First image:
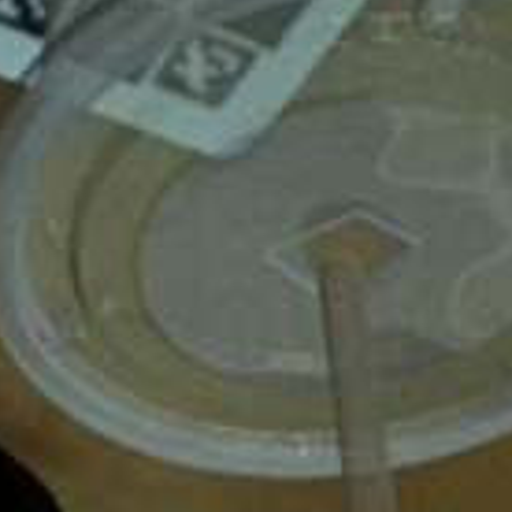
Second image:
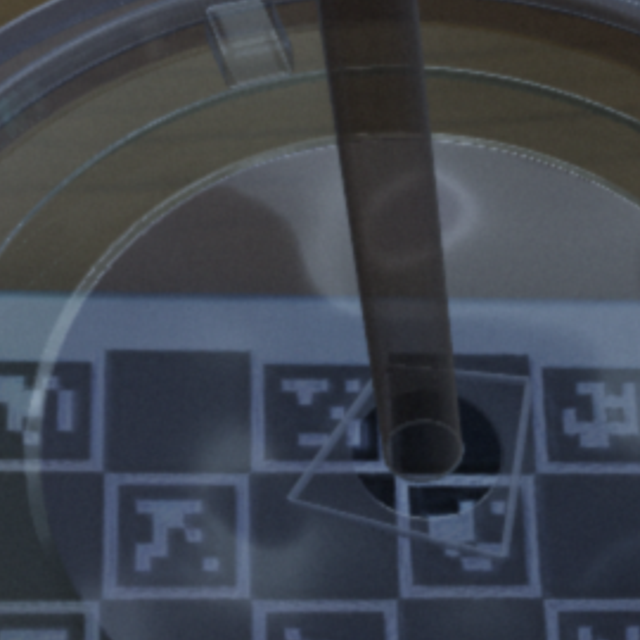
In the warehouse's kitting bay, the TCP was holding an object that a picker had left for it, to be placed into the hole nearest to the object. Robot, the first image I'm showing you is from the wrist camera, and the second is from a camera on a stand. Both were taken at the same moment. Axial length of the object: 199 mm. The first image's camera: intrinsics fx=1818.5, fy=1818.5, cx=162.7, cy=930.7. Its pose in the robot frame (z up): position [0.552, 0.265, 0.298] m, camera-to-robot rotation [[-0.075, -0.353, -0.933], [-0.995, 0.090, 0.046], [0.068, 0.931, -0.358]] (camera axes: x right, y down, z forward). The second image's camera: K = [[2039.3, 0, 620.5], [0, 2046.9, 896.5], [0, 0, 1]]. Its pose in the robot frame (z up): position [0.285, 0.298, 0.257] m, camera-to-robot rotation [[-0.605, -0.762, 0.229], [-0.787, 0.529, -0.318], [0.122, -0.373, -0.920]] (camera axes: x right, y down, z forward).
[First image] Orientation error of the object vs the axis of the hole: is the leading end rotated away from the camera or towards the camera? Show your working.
Leading end at x=339, y=270
30 mm back along its center line: x=360, y=428
If it were straight, that would be at x=362, y=456
The difference has a component of 25.4 px towards the camera
At about 4.66 px/mm, that's 25.4 / 4.66 = 5.5 mm
Its back end leans asin(5.5 / 30) = 11° that way, so its leading end points away from the camera
Answer: Away
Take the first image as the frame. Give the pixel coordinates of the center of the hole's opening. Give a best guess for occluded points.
x=337, y=263
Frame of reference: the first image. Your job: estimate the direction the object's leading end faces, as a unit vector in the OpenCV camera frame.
[-0.04, -0.85, 0.52]
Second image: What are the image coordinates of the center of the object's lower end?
x=422, y=452
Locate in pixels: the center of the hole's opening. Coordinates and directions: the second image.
x=422, y=464
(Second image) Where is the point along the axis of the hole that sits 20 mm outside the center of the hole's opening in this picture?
x=432, y=290
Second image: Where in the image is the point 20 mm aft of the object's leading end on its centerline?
x=396, y=240
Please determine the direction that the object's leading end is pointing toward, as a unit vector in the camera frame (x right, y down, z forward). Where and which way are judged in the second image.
[0.00, 0.50, 0.87]
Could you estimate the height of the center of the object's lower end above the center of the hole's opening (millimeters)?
1.3
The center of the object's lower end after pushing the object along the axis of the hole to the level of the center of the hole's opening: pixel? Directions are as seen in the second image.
x=422, y=462
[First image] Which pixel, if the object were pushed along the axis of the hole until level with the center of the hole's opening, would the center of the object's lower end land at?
x=338, y=262
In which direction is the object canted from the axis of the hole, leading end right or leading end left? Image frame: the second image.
Right
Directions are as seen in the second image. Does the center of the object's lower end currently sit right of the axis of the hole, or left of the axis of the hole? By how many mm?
0.1 mm left
